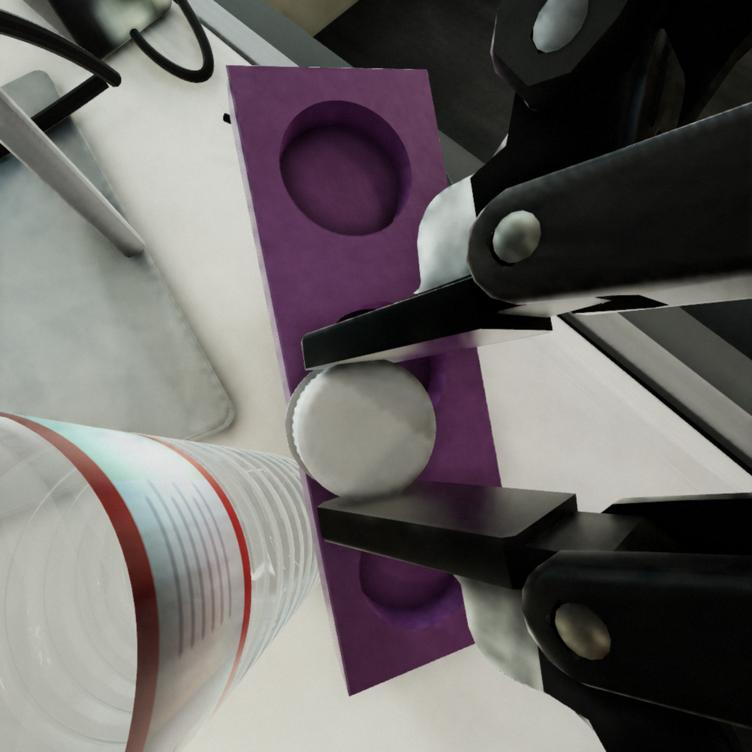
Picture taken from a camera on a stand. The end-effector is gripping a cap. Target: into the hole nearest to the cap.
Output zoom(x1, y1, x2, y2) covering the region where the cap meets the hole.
zoom(180, 240, 580, 640)
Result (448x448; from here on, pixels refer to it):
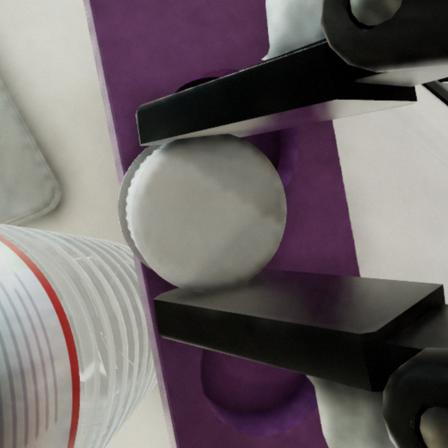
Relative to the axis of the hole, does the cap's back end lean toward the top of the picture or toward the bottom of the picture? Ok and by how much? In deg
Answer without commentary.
Up, 1 degree
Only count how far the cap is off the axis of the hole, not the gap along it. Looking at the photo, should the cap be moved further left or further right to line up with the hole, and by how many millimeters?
Further right, 11.6 mm
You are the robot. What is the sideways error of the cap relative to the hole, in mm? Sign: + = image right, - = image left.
-11.6 mm
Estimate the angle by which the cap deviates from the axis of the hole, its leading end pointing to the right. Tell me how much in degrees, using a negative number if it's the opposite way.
1
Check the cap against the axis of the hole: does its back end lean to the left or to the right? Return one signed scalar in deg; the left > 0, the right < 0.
1
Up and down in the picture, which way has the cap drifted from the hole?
Down
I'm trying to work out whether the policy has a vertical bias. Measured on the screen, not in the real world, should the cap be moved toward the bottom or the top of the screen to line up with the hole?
Top
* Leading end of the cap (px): [191, 205]
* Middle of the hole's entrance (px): [230, 143]
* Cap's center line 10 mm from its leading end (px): [204, 209]
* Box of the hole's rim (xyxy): [156, 69, 298, 218]
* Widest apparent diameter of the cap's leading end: 146 px
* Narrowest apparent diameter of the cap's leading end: 140 px
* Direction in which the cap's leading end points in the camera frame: [-0.27, 0.04, 0.96]
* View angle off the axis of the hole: 18 degrees
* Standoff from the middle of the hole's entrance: 0.0118 m
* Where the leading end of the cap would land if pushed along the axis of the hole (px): [178, 200]
